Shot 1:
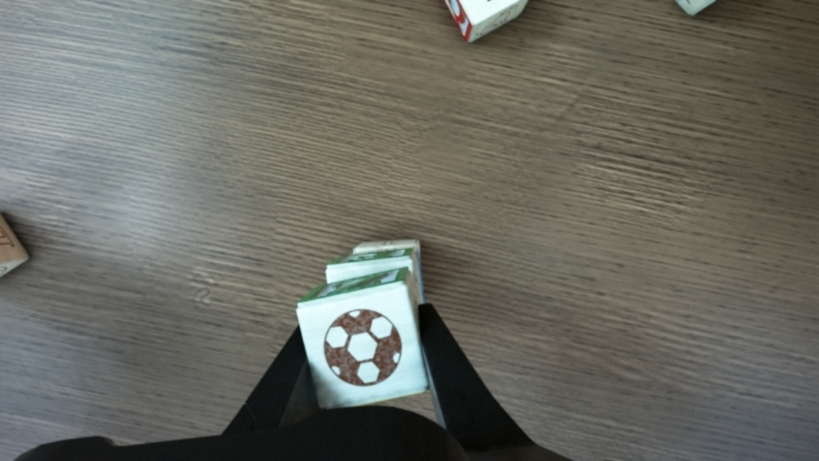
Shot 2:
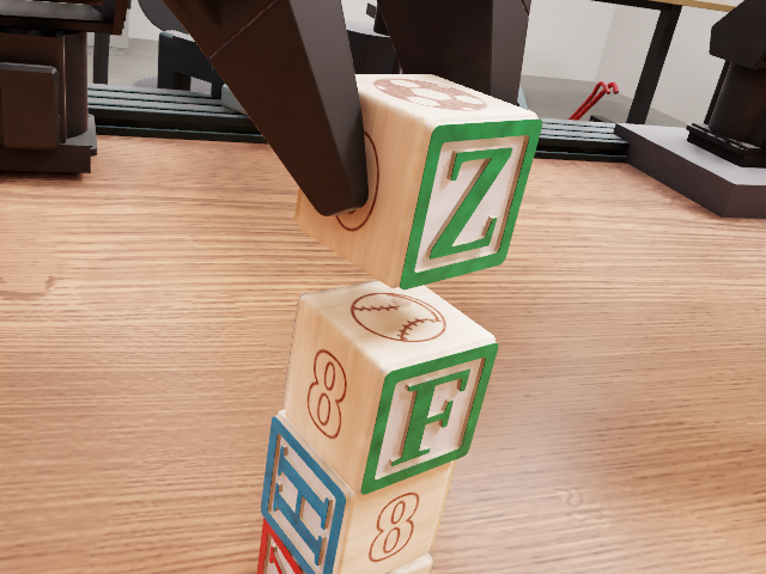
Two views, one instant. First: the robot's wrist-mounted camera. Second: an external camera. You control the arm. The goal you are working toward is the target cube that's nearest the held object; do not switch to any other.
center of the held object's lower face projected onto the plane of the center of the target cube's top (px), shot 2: (387, 309)

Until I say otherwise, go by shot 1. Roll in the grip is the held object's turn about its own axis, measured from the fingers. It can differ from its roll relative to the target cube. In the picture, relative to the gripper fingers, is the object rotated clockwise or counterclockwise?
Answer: It's rotated counterclockwise.

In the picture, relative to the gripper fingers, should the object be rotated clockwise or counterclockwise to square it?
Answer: It should be rotated clockwise.
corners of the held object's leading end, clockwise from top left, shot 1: (317, 285), (410, 265), (430, 357), (338, 377)
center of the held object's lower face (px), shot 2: (399, 246)
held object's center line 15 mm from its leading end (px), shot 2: (414, 172)
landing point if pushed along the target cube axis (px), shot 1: (377, 312)
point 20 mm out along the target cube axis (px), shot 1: (368, 316)
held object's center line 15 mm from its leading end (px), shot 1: (368, 333)

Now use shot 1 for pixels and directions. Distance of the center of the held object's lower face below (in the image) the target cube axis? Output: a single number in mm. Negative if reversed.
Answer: 2.8

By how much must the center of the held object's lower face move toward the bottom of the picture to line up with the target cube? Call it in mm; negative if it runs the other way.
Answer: -2.8
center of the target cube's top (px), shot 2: (398, 315)

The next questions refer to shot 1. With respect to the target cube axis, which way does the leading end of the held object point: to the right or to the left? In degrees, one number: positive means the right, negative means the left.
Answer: 1

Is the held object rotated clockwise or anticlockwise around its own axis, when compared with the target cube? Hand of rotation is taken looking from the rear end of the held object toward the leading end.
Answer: anticlockwise

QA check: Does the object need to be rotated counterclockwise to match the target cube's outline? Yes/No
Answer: No
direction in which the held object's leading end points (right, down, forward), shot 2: [-0.18, 0.88, 0.44]

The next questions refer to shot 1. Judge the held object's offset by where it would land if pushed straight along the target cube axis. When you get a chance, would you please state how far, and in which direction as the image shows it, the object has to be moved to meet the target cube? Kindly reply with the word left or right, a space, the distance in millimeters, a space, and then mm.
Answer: left 1.1 mm
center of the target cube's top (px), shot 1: (373, 304)

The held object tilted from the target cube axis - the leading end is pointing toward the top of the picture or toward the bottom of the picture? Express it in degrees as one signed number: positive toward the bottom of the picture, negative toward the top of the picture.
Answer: 0
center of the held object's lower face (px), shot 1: (373, 321)

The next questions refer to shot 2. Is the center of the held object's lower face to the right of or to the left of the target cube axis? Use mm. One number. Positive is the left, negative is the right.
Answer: 2.5
